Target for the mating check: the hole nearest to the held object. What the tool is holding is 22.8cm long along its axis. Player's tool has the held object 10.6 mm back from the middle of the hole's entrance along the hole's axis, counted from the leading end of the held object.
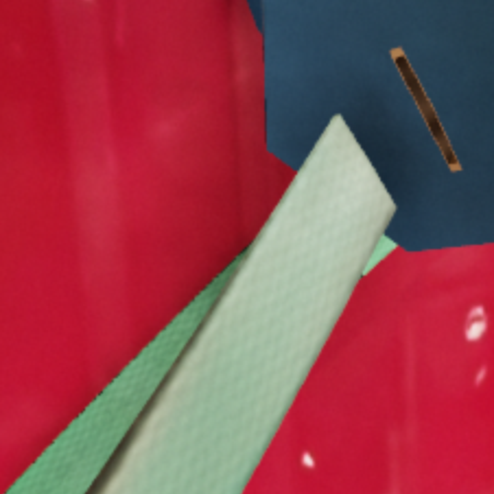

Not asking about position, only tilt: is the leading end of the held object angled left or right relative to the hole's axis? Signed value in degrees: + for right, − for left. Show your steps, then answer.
Leading end at (368,160)
30 mm back along its center line: (264,324)
If it were straight, that would be at (267,326)
The difference has a component of 3.5 px left
At about 9.2 px/mm, that's 3.5 / 9.2 = 0.4 mm
Its rear end leans asin(0.4 / 30) = 1° that way, so its leading end points right
Answer: 1

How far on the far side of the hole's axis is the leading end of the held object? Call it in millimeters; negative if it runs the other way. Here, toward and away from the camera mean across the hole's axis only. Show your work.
Leading end at (368,160), hole at (427,111)
Gap along the axis ≈ 10.6 mm
Pushed straight in, it lands at (398,111)
Its miss has a component of 13.3 px farther from the camera
Scale that way ≈ 6.16 px/mm
Offset = 13.3 / 6.16 = 2.2 mm
Answer: 2.2

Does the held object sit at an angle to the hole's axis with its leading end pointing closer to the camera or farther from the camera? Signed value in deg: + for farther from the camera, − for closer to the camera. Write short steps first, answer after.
If it were straight, the held object would be seen about 44° from end-on
It's seen about 44° from end-on
Its rear end leans 44 - 44 = 0°
Answer: 0

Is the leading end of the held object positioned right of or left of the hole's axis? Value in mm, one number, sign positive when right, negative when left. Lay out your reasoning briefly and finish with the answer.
Leading end at (368,160), hole at (427,111)
Gap along the axis ≈ 10.6 mm
Pushed straight in, it lands at (398,111)
Its miss has a component of 25.2 px left
Scale that way ≈ 7.77 px/mm
Offset = 25.2 / 7.77 = 3.2 mm
Answer: -3.2
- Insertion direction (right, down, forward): [0.53, -0.68, 0.50]
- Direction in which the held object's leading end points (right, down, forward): [0.55, -0.68, 0.49]
